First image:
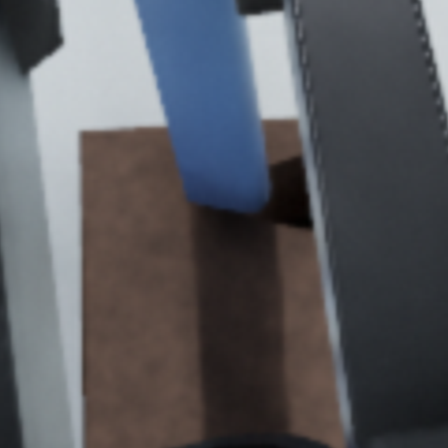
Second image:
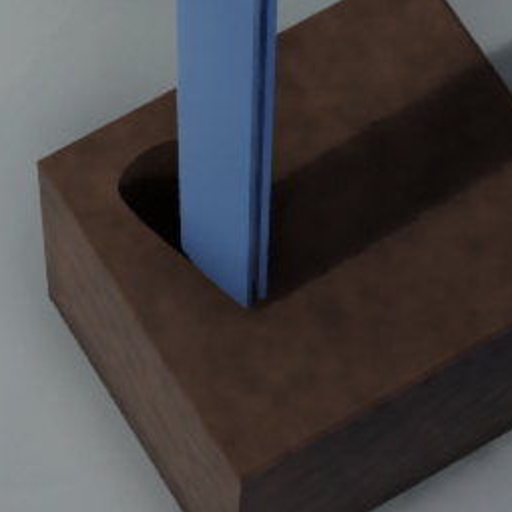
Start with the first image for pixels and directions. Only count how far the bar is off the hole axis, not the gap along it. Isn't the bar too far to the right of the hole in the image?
No

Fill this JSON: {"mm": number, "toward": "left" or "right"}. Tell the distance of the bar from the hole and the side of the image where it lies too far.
{"mm": 9, "toward": "left"}

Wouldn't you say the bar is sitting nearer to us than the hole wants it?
No

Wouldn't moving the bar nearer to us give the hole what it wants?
Yes
